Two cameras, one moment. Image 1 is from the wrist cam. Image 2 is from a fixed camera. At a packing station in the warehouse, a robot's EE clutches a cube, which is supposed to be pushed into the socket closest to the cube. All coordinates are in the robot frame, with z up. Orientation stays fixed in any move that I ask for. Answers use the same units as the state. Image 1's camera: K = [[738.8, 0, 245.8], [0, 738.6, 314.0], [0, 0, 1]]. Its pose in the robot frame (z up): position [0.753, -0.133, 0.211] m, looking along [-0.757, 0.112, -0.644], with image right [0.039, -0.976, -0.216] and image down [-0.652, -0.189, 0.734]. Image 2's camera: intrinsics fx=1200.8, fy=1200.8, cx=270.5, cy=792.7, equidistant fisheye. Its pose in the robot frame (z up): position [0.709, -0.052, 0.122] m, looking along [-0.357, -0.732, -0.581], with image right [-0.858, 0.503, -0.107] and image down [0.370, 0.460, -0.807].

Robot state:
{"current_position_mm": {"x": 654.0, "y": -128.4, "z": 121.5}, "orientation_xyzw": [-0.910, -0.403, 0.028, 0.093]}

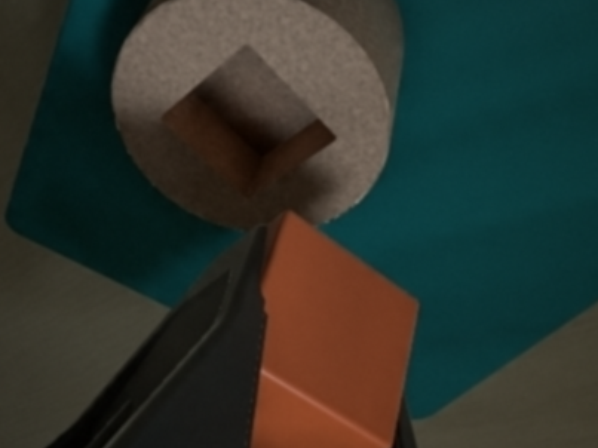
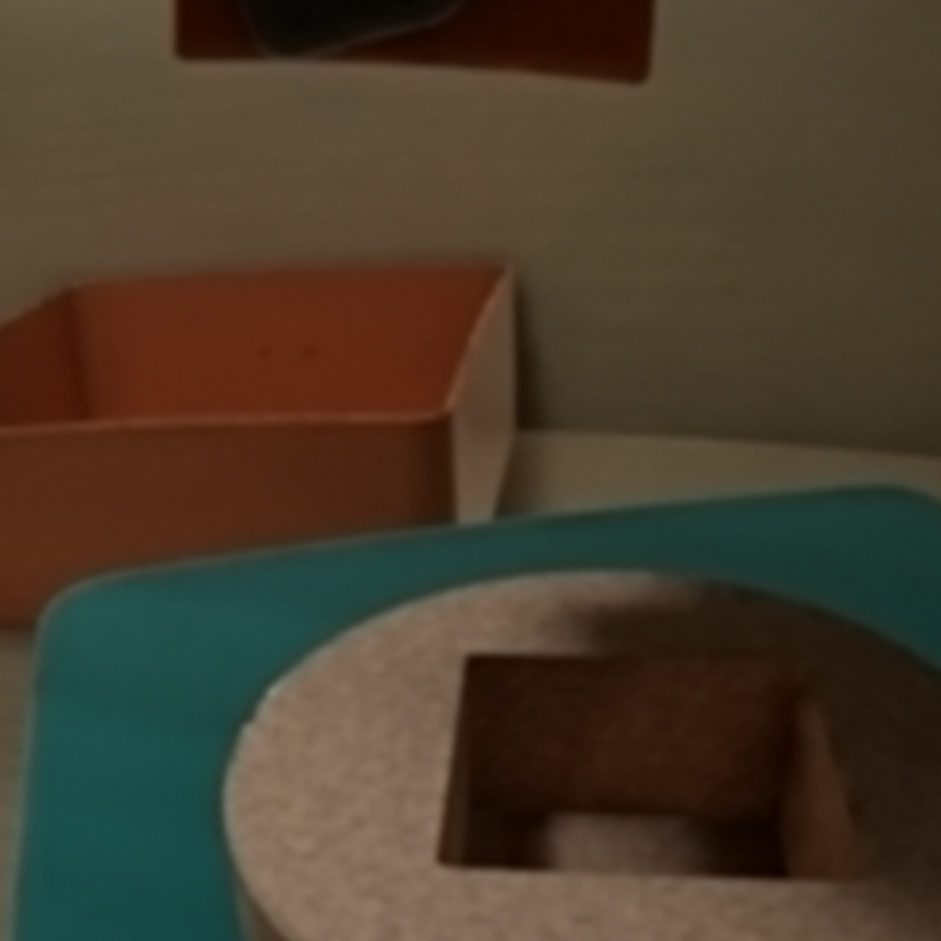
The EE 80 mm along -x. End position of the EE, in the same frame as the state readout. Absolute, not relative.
{"x": 574.0, "y": -128.4, "z": 121.5}
